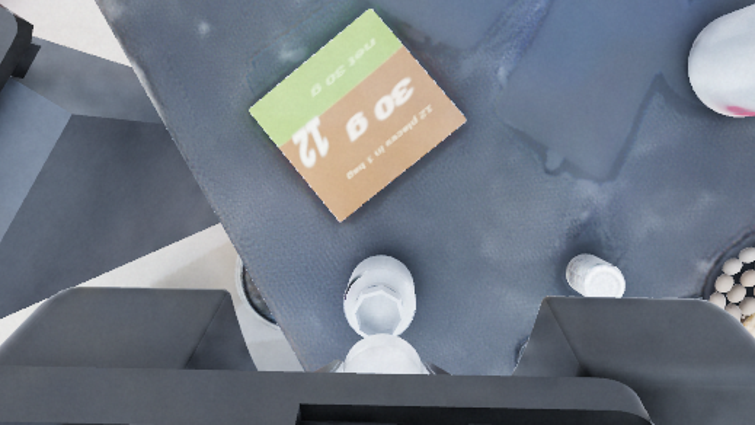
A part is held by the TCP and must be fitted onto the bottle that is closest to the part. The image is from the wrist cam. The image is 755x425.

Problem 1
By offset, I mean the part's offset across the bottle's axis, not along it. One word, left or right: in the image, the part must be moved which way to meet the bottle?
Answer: left
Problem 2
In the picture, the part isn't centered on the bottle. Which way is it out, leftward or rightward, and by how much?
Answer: Rightward, 2.8 mm
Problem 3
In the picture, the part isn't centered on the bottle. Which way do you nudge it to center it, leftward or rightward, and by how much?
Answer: Leftward, 2.8 mm
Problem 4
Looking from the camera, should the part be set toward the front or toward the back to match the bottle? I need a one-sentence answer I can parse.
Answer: It should be set toward the front.
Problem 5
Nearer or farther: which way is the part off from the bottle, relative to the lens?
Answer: Farther
